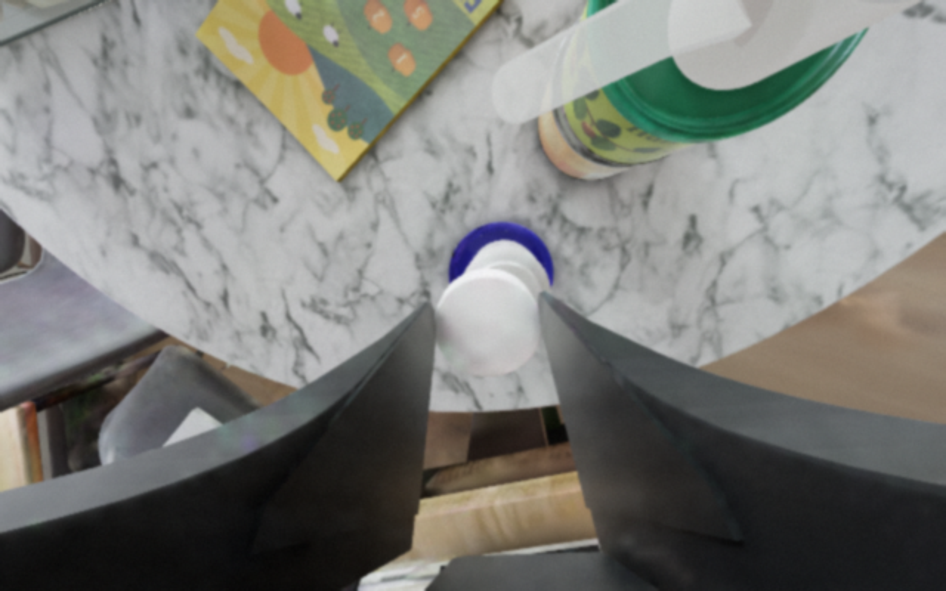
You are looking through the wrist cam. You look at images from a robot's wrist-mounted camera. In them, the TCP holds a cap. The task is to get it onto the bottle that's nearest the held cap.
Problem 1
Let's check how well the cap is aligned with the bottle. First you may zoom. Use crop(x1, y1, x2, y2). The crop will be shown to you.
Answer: crop(360, 190, 560, 390)
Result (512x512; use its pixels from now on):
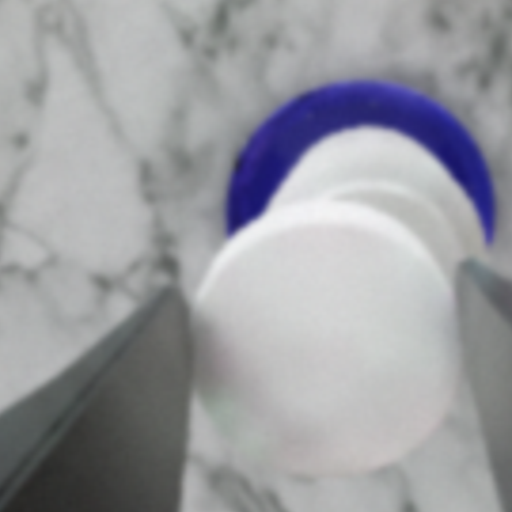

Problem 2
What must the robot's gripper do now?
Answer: Swing the cap's tail end 3.8° left and 3.6° toward the camera, pivoting on its leading end. Move the cap 8.3 mm right and 2.6 mm toward the camera. Then slide it straight on.

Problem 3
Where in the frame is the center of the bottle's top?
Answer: [369, 288]

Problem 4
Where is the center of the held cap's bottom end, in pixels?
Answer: [325, 324]

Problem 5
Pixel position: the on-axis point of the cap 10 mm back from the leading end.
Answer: [326, 346]

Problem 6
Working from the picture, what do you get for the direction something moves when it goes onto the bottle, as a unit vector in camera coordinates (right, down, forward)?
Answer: [0.09, -0.25, 0.97]

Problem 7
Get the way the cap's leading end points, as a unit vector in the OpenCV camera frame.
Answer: [0.02, -0.31, 0.95]

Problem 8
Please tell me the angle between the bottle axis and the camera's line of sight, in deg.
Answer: 15.7°

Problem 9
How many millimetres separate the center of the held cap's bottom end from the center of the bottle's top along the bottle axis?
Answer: Hard to tell at this size: probably 14 to 31 mm. A closer look would settle it.

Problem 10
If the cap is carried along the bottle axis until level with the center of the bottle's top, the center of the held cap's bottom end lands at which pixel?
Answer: [328, 299]
